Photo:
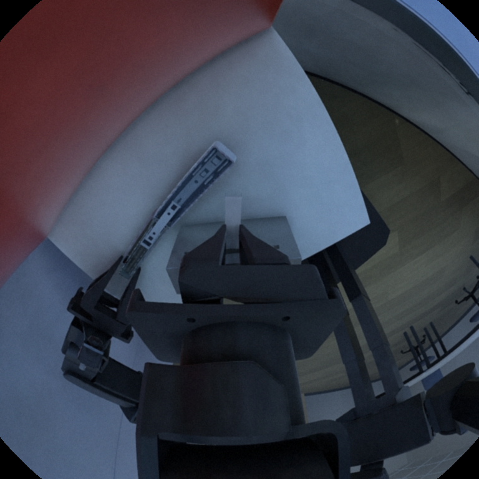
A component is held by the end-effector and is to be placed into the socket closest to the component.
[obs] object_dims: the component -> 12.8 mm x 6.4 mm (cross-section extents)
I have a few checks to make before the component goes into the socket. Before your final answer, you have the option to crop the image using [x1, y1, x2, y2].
[160, 180, 260, 280]
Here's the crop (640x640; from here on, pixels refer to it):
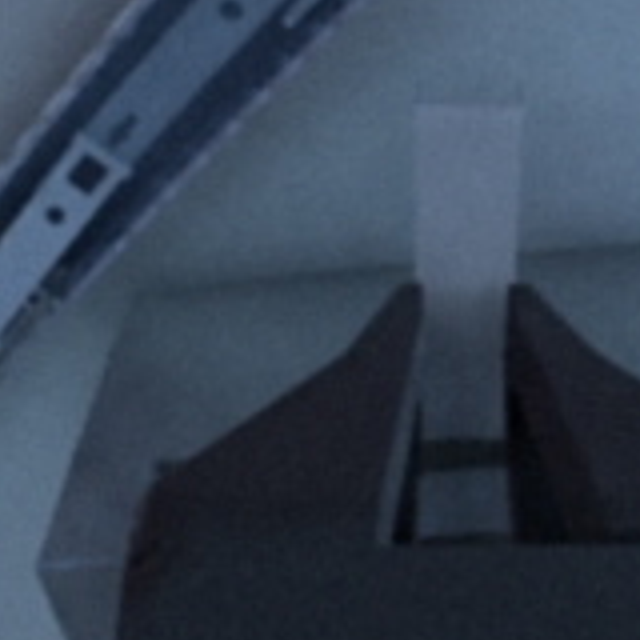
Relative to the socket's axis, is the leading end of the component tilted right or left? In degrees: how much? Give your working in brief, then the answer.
Leading end at (461, 423)
50 mm back along its center line: (468, 101)
If it were straight, that would be at (416, 102)
The difference has a component of 52.3 px right
At about 8.19 px/mm, that's 52.3 / 8.19 = 6.4 mm
Its back end leans asin(6.4 / 50) = 7° that way, so its leading end points left
Final answer: Left, 7°
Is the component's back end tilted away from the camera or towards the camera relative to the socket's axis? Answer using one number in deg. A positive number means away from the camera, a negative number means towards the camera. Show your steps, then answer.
If it were straight, the component would be seen about 52° from end-on
It's seen about 52° from end-on
Its back end leans 52 - 52 = 0°
Final answer: 0
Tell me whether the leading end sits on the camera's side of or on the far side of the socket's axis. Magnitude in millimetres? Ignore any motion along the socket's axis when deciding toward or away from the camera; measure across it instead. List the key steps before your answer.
Leading end at (461, 423), socket at (466, 453)
Gap along the axis ≈ 3.9 mm
Pushed straight in, it lands at (465, 445)
Its miss has a component of 8.1 px away from the camera
Scale that way ≈ 4.37 px/mm
Offset = 8.1 / 4.37 = 1.9 mm
Final answer: Far side, 1.9 mm
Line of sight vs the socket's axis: 51°
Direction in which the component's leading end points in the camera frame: [-0.04, 0.80, 0.59]
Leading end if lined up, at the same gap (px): (462, 431)
